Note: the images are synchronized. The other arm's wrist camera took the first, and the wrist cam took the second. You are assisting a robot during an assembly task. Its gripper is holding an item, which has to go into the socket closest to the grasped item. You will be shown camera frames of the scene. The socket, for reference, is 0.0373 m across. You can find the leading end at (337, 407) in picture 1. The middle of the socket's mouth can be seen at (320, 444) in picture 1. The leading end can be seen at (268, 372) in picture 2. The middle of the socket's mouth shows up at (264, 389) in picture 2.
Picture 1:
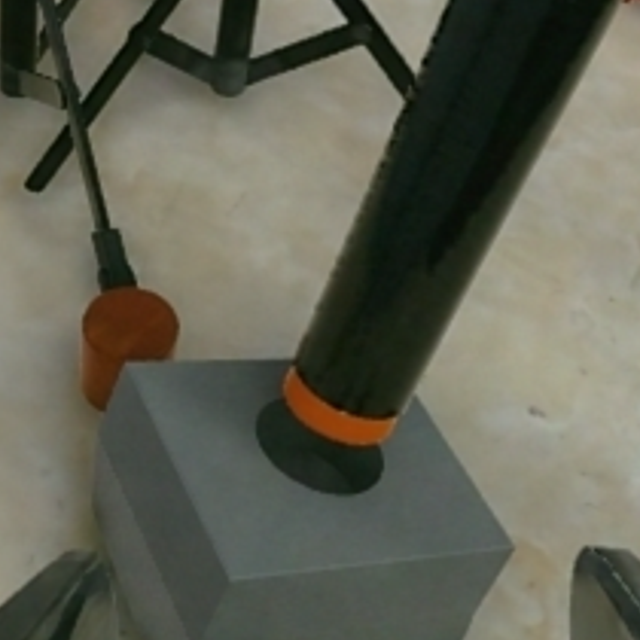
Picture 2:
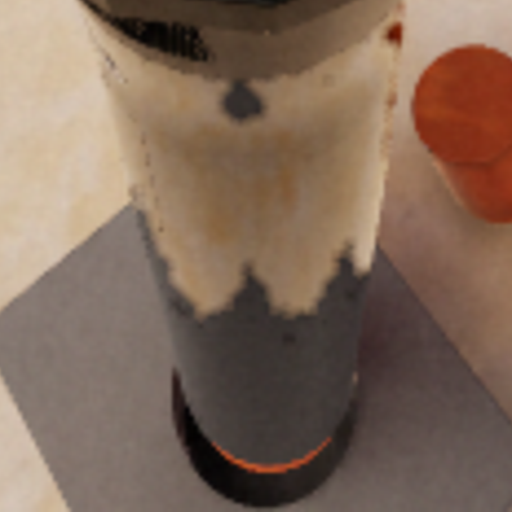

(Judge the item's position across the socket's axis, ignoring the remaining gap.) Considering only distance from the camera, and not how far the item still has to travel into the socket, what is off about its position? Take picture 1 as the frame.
It is too far from the camera
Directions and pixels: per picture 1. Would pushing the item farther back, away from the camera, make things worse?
Yes
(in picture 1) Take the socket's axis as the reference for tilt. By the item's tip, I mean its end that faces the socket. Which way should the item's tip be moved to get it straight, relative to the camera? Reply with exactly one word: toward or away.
away
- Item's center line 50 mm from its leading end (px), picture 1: (409, 257)
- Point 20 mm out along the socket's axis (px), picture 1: (347, 390)
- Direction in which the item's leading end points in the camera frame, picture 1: [-0.36, 0.81, 0.47]
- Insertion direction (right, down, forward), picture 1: [-0.36, 0.77, 0.52]
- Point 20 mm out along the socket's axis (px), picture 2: (255, 362)
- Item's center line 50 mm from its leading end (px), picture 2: (262, 290)
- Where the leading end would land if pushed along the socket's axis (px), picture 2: (273, 389)
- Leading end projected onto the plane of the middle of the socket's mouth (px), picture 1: (320, 440)
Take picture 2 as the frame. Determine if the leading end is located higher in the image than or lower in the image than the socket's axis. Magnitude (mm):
Higher, 0.1 mm
